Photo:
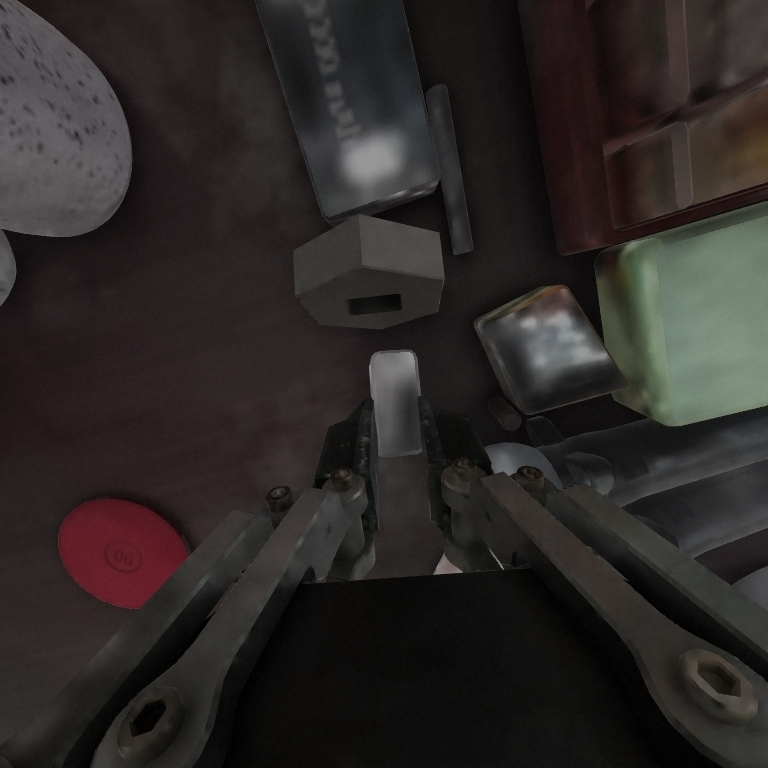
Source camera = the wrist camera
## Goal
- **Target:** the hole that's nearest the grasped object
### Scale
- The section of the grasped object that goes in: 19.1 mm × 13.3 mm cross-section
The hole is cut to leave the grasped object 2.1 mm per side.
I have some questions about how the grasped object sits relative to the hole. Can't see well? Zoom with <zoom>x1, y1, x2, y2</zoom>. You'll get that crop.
<zoom>240, 270, 510, 540</zoom>
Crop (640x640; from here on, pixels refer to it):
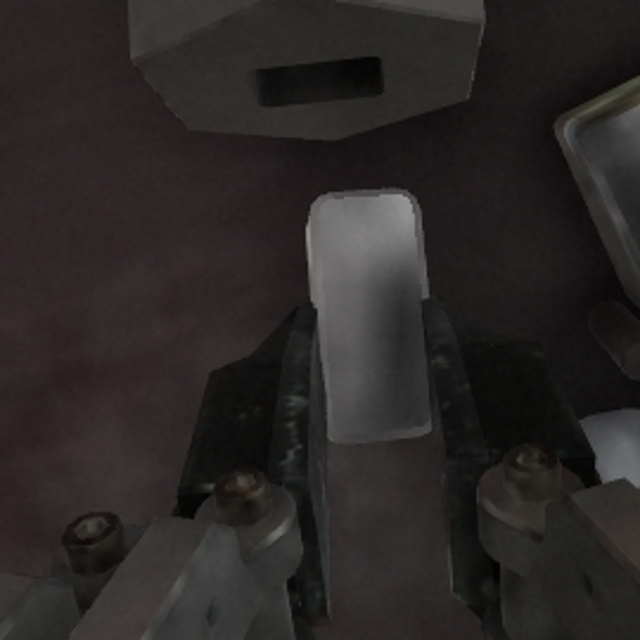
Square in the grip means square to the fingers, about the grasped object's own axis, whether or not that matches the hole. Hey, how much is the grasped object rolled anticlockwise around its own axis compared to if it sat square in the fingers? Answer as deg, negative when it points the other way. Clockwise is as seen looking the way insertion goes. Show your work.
Across its leading end, its midline runs from x=312, y=200 to x=406, y=195
Square in the fingers, that would run from x=312, y=202 to x=407, y=194
So it's rolled about 8° clockwise
Answer: -8
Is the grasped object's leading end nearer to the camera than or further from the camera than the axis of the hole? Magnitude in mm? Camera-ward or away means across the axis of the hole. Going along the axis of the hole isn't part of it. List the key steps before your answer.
Leading end at x=359, y=198, hole at x=317, y=83
Gap along the axis ≈ 20.3 mm
Pushed straight in, it lands at x=350, y=89
Its miss has a component of 8.6 px further from the camera
Scale that way ≈ 2.2 px/mm
Offset = 8.6 / 2.2 = 3.9 mm
Answer: Further, 3.9 mm
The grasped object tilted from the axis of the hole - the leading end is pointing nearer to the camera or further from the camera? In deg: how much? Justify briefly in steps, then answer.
If it were straight, the grasped object would be seen about 76° from end-on
It's seen about 75° from end-on
Its back end leans 76 - 75 = 1° nearer to the camera, so its leading end points further from the camera
Answer: Further, 1 degree
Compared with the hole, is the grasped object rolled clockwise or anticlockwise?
Clockwise
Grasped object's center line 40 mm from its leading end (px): x=380, y=428
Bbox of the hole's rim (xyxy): [241, 55, 384, 108]
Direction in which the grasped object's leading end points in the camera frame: [-0.08, -0.98, 0.18]
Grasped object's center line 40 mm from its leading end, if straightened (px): x=380, y=428
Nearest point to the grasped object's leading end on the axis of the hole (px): x=326, y=195
